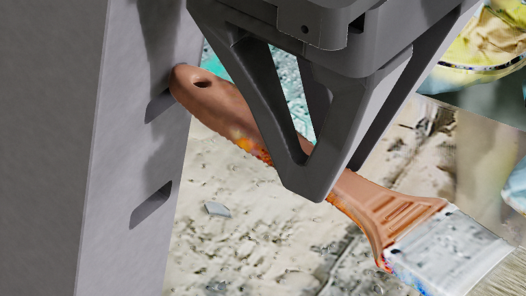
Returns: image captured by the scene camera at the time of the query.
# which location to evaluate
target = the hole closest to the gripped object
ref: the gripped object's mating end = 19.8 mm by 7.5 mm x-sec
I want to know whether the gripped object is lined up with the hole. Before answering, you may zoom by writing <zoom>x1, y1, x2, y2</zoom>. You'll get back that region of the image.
<zoom>90, 0, 260, 170</zoom>
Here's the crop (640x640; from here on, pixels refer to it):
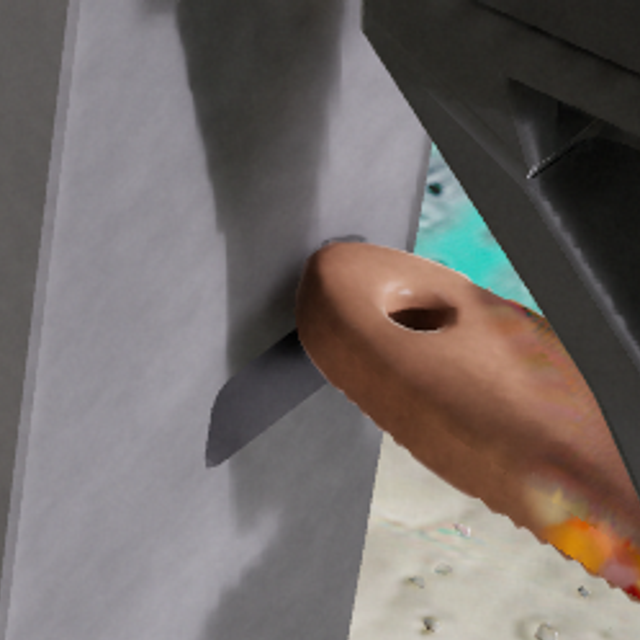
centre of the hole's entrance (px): (291, 371)
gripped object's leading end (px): (310, 272)
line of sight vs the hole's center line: 66°
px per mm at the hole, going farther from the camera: 4.6
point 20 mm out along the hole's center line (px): (467, 485)
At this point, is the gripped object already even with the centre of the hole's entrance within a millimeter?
yes
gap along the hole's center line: 0.2 mm
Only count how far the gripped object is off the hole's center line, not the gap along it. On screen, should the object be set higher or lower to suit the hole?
lower
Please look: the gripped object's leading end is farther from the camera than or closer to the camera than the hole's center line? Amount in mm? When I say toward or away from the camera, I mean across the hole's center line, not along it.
closer, 8.6 mm
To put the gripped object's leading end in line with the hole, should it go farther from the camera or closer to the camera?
farther
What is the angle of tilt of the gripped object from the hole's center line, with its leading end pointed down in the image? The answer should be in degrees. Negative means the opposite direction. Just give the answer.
-1
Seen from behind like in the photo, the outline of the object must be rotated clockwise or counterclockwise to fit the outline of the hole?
counterclockwise
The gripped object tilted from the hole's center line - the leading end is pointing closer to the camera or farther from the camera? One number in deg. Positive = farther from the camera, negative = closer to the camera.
-1
